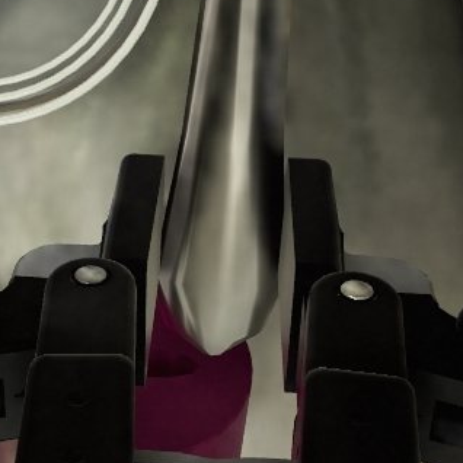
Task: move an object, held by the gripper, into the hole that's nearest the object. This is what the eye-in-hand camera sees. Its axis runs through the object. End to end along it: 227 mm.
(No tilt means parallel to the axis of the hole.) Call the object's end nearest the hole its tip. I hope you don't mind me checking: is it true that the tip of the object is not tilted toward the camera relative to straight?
No

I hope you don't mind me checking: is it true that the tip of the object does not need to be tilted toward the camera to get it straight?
Yes

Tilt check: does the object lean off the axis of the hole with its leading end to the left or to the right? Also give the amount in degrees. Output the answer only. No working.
0 deg

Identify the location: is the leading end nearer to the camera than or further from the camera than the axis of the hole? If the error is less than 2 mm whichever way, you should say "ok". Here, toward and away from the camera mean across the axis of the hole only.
Nearer

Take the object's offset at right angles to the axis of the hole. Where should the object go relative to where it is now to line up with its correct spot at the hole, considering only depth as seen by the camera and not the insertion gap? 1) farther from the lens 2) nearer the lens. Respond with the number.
1

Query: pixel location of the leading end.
(212, 343)

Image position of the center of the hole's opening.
(138, 361)

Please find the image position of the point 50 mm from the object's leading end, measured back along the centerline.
(235, 113)

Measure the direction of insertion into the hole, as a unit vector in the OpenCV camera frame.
[-0.02, 0.70, 0.71]

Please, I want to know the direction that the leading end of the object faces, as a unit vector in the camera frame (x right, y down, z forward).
[-0.03, 0.77, 0.63]

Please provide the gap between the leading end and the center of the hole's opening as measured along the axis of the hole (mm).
14.8 mm

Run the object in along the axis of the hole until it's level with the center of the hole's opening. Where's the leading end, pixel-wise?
(206, 392)

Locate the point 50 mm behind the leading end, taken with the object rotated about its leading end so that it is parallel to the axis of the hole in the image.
(234, 133)
